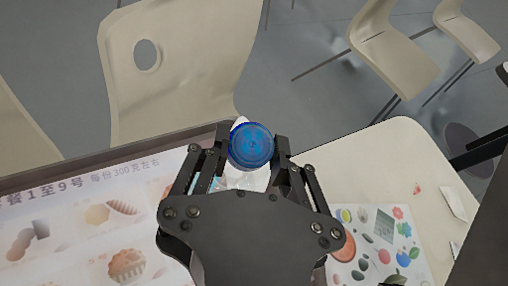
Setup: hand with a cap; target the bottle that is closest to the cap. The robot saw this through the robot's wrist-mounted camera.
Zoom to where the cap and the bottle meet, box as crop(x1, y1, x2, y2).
crop(200, 110, 300, 210)
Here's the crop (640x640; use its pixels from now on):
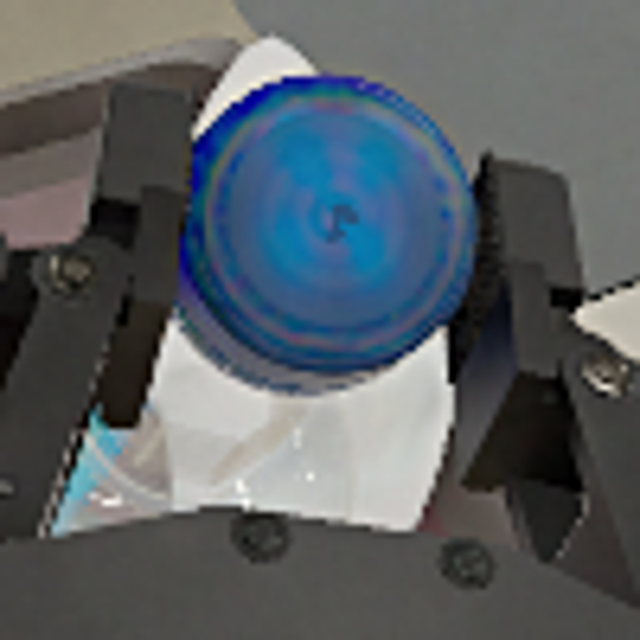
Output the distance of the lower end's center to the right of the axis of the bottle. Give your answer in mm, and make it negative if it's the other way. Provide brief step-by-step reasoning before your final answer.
Lower end at [297, 251], bottle at [219, 348]
Gap along the axis ≈ 27.1 mm
Pushed straight on, it lands at [224, 349]
Its miss has a component of 4.6 px to the right
Scale that way ≈ 8.1 px/mm
Offset = 4.6 / 8.1 = 0.6 mm
=> 0.6
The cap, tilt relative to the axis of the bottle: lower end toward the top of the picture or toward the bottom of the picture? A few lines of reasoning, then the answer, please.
Lower end at [297, 251]
10 mm back along its center line: [318, 232]
If it were straight, that would be at [328, 209]
The difference has a component of 22.4 px toward the bottom of the picture
At about 8.59 px/mm, that's 22.4 / 8.59 = 2.6 mm
Its top leans asin(2.6 / 10) = 15° that way, so its lower end points toward the top of the picture
=> Up
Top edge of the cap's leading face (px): [307, 112]
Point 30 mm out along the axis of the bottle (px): [301, 238]
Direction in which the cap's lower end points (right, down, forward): [-0.24, 0.22, 0.95]
